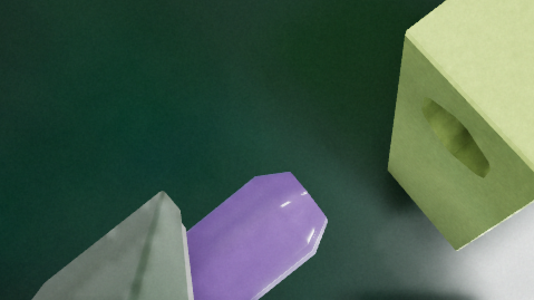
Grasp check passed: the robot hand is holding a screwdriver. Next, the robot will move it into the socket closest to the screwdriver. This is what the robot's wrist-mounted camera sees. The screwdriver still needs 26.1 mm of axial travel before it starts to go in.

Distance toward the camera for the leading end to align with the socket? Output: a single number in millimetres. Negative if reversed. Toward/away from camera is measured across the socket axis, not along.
-2.2
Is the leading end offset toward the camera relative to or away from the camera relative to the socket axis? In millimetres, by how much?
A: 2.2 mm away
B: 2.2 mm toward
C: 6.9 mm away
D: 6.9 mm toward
B
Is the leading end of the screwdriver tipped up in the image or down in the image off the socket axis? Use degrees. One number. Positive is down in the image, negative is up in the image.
-1
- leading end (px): (309, 196)
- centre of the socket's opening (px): (454, 137)
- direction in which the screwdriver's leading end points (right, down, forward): [0.78, -0.61, 0.14]
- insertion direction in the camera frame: [0.79, -0.60, 0.13]
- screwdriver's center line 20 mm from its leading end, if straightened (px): (211, 272)
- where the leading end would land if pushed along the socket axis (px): (428, 102)
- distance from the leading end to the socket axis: 7.8 mm
